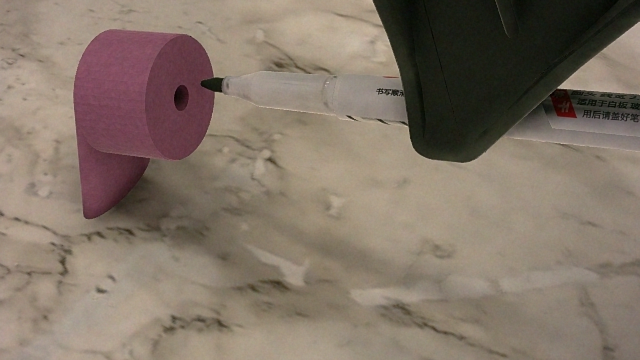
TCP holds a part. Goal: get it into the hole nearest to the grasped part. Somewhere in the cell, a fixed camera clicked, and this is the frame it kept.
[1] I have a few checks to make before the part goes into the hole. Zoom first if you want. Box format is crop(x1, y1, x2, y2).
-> crop(130, 0, 320, 190)
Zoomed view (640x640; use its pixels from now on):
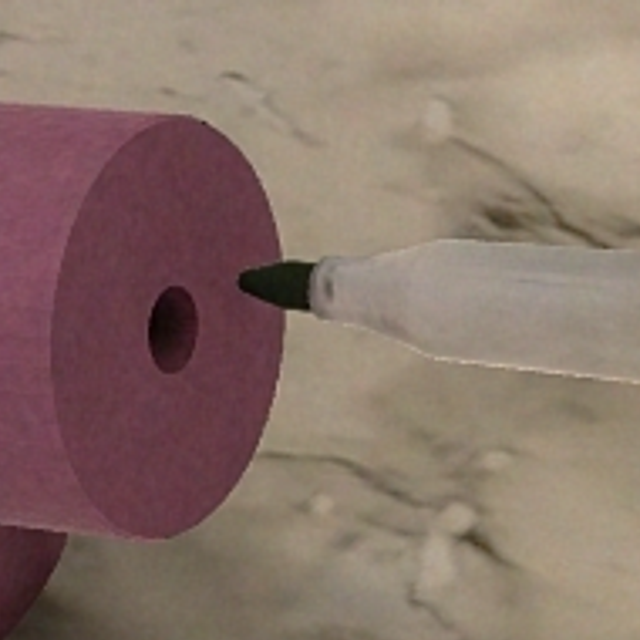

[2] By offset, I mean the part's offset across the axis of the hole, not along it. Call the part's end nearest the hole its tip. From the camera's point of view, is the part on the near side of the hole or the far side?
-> The near side.

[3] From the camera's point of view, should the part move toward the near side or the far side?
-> Toward the far side.

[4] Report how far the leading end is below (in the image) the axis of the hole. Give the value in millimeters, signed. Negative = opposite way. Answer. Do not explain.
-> -3.8

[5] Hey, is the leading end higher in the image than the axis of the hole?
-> yes
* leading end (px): [238, 280]
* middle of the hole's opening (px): [173, 329]
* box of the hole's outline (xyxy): [148, 285, 198, 374]
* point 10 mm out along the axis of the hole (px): [295, 342]
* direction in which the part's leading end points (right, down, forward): [-0.89, -0.11, 0.45]
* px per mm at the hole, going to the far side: 8.0
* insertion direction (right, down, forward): [-0.89, -0.11, 0.44]
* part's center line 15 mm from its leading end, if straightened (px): [428, 298]
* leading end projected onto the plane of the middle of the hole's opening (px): [163, 273]
